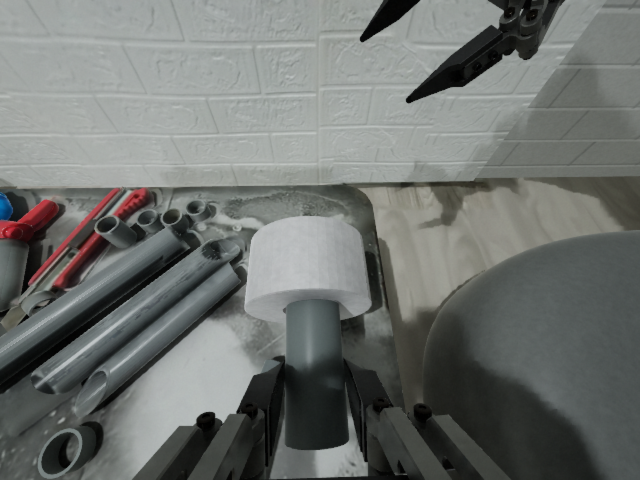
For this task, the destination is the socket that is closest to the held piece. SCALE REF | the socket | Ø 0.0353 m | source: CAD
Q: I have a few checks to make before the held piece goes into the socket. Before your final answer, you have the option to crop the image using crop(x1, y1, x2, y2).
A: crop(230, 240, 450, 460)
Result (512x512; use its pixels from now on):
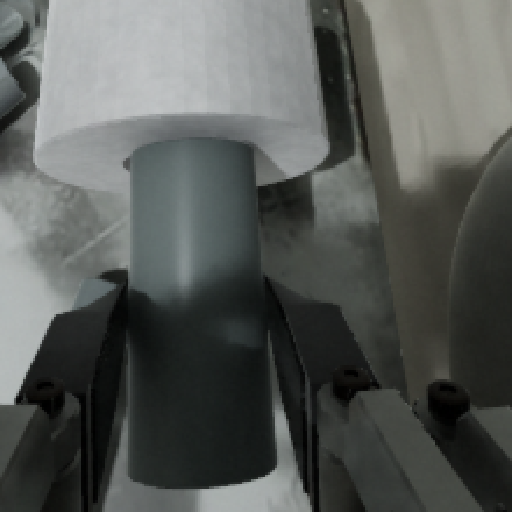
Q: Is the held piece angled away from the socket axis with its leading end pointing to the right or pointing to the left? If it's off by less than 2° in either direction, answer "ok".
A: ok
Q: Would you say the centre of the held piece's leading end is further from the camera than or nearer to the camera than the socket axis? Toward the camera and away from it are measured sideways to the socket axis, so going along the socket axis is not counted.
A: Nearer
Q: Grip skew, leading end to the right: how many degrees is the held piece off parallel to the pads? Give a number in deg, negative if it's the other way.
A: -1
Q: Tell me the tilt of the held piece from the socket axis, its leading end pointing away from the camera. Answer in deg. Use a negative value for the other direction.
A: -3
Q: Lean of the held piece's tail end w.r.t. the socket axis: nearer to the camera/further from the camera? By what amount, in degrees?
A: Further, 3°
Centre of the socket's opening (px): [183, 163]
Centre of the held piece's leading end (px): [192, 152]
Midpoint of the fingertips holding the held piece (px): [196, 285]
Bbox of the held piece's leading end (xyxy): [130, 137, 253, 164]
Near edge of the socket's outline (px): [182, 146]
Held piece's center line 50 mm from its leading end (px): [199, 371]
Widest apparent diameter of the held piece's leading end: 123 px
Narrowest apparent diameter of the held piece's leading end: 27 px
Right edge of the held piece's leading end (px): [253, 150]
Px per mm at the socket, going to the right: 3.4
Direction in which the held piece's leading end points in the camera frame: [-0.04, -0.90, 0.44]
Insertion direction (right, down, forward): [-0.04, -0.87, 0.50]
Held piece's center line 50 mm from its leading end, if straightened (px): [198, 372]
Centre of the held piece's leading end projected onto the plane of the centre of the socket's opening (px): [192, 147]
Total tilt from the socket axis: 3°
